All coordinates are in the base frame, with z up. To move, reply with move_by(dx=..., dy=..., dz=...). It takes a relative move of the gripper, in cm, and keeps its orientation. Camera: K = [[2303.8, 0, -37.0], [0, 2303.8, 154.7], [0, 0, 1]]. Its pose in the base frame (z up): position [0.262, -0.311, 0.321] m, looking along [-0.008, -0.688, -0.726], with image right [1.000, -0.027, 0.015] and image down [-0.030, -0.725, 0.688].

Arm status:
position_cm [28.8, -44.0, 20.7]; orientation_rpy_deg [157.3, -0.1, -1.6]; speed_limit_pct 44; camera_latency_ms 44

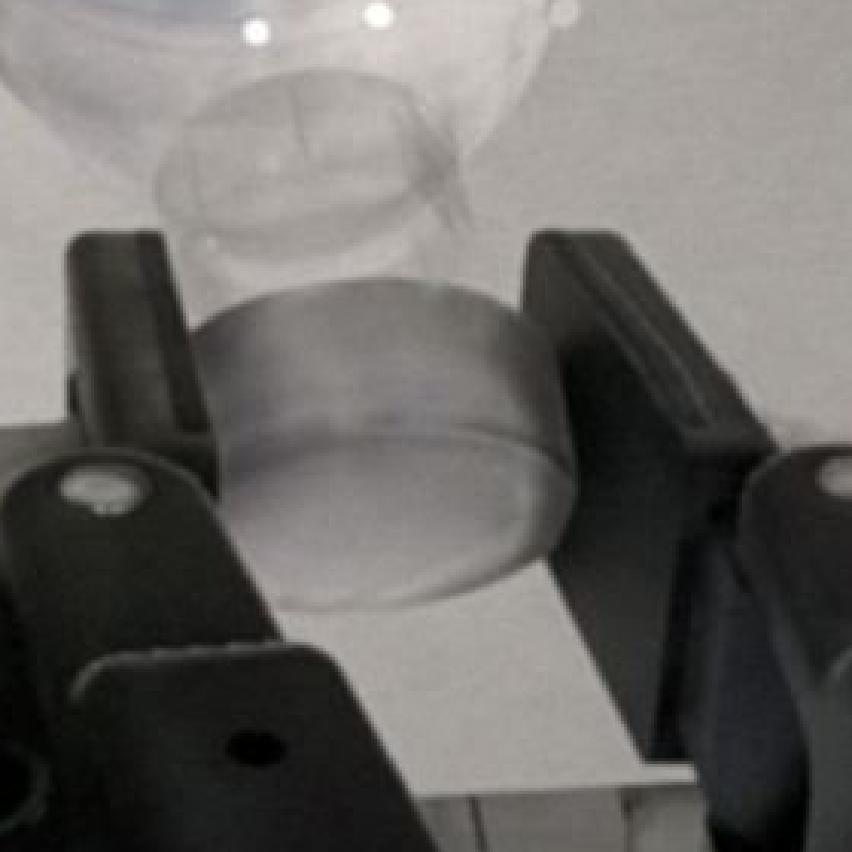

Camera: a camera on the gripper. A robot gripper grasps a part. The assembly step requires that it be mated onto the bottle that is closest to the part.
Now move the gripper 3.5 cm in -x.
move_by(dx=-3.5, dy=0.0, dz=0.0)
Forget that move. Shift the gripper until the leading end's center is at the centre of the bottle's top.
move_by(dx=0.0, dy=-0.4, dz=-1.6)
